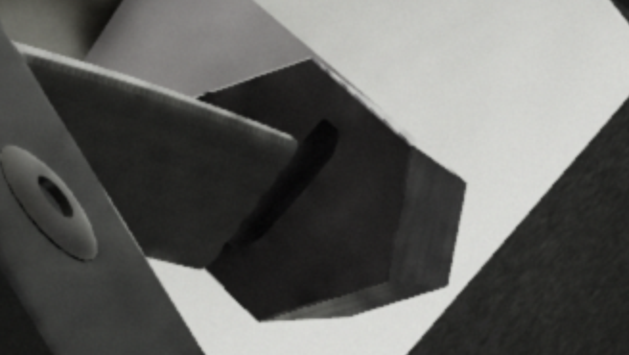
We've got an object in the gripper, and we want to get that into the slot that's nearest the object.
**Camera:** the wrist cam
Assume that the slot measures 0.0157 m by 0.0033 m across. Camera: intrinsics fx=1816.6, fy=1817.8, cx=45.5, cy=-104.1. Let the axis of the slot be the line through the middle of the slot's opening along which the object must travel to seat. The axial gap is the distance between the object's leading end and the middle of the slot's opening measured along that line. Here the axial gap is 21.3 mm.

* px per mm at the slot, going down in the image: 10.2
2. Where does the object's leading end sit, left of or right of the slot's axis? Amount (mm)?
1 mm right
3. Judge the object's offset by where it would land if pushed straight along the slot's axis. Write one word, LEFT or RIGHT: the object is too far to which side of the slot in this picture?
RIGHT
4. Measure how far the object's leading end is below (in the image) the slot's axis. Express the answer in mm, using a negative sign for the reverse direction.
3
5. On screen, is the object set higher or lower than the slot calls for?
lower
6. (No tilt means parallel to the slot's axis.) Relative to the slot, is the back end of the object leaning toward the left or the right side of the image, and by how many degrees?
Toward the left side, 11 degrees
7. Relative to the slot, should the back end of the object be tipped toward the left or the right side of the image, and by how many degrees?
Toward the right side, 11 degrees
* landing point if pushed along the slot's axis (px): (293, 216)
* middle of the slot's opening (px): (284, 187)
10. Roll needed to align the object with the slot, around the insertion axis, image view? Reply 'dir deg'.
cw 3
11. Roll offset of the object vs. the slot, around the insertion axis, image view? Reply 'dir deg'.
ccw 3
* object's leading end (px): (250, 205)
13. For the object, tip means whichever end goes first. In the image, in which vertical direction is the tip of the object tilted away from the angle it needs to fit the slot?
Down
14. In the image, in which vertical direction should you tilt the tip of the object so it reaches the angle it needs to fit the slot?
Up
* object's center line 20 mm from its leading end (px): (153, 174)
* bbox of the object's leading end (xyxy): [197, 137, 301, 270]
